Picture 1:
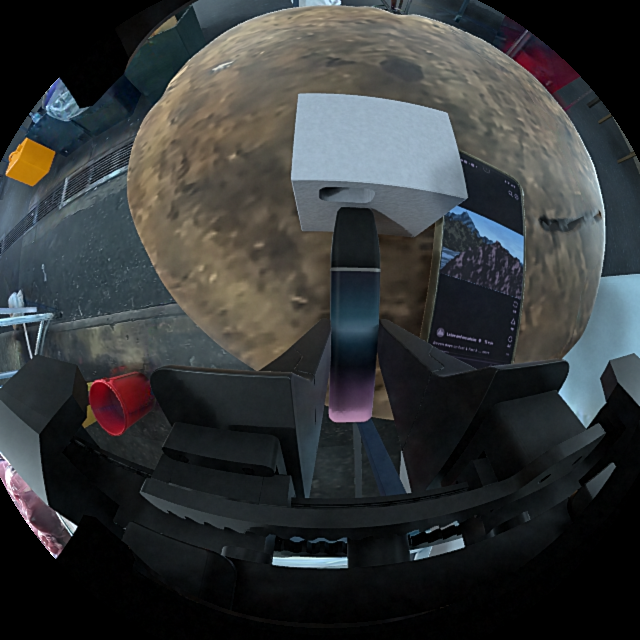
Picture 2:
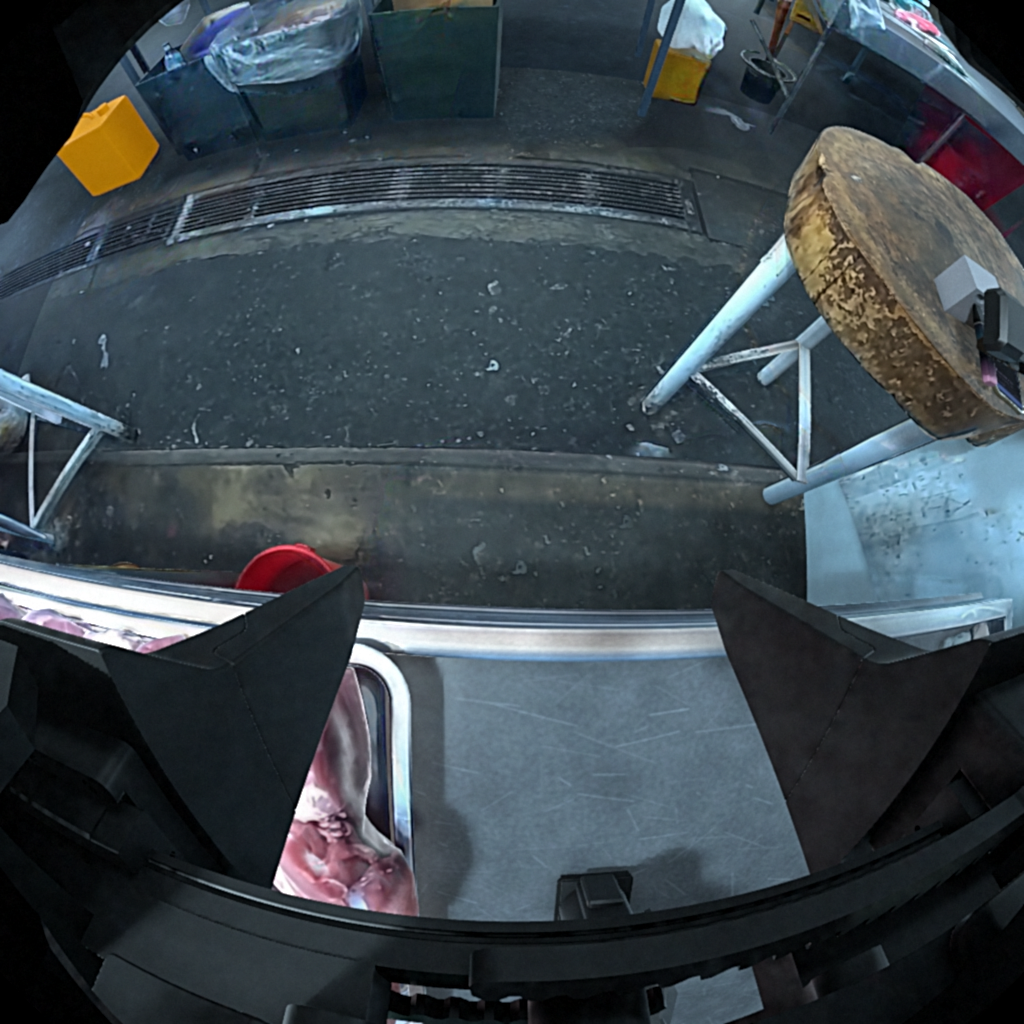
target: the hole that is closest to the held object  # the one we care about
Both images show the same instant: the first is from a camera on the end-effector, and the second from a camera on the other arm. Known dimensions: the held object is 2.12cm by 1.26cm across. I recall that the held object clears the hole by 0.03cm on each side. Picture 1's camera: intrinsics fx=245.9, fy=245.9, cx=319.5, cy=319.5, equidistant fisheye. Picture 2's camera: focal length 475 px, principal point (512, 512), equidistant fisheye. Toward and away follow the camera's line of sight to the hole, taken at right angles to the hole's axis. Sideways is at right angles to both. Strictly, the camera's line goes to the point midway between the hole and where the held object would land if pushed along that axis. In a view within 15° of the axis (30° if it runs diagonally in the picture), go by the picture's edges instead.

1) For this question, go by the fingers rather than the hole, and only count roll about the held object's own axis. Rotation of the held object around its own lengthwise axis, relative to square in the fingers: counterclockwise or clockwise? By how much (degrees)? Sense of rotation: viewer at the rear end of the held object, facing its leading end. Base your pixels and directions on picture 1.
1° clockwise

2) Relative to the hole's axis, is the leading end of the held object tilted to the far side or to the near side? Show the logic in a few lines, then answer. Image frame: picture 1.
If it were straight, the held object would be seen about 66° from end-on
It's seen about 74° from end-on
Its rear end leans 74 - 66 = 8° to the far side, so its leading end points to the near side
Answer: Near side

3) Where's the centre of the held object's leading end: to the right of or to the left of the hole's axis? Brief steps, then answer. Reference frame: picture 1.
Leading end at (354, 208), hole at (346, 195)
Gap along the axis ≈ 0.8 mm
Pushed straight in, it lands at (354, 207)
Its miss has a component of 8.2 px right
Scale that way ≈ 2.41 px/mm
Offset = 8.2 / 2.41 = 3.4 mm
Answer: Right

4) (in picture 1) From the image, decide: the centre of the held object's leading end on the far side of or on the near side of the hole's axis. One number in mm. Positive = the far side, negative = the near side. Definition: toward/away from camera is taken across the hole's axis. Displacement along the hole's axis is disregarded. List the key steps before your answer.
Picture 1: leading end at (354, 208), hole at (346, 195)
Picture 2: leading end at (976, 305), hole at (980, 299)
Let g be the gap along the axis, d the offset away from picture 1's camera, and s the offset to the right in picture 1
s ≈ 3.4 mm
In picture 1 it looks 6.1 mm out along the axis: 0.89 g + 0.45 d - 0.01 s = 6.1
In picture 2 it looks -7.9 mm across the axis (right is positive): -0.82 d + 0.57 s = -7.9
Solving: g = 0.8 mm, d = 12.0 mm
Answer: 12.0
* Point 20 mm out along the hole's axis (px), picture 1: (346, 242)
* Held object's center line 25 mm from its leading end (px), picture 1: (355, 264)
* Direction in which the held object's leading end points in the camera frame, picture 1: [0.00, -0.99, -0.17]
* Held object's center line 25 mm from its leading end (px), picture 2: (980, 324)
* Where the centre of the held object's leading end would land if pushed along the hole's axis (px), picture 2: (976, 304)

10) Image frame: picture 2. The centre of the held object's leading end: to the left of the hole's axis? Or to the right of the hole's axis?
Left

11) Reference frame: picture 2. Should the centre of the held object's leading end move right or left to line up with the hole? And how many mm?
7.9 mm right
